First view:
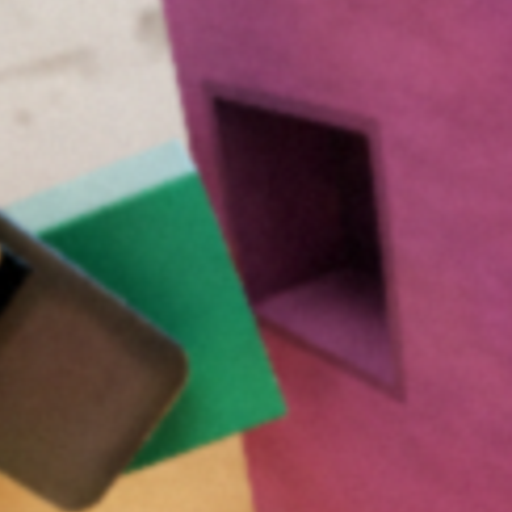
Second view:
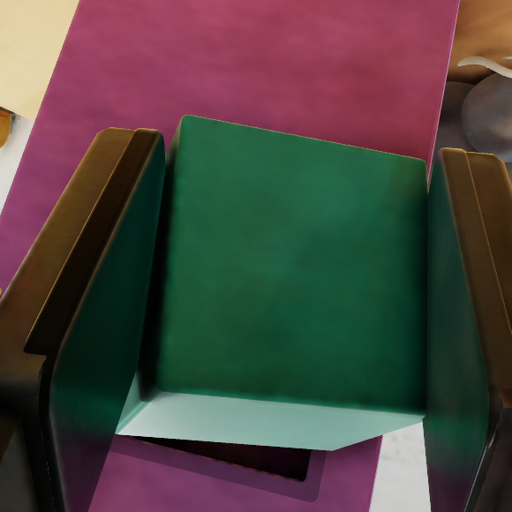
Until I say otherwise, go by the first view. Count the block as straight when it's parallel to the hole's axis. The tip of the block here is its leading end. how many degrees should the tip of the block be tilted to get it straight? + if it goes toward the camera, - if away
-26°
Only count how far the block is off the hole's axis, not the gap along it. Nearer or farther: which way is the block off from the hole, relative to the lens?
Farther
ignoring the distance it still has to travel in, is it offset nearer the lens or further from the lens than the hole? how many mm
further from the lens, 2.9 mm
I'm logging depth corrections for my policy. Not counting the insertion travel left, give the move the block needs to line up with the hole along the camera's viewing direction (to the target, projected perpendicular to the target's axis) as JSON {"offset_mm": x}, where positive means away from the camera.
{"offset_mm": -2.9}
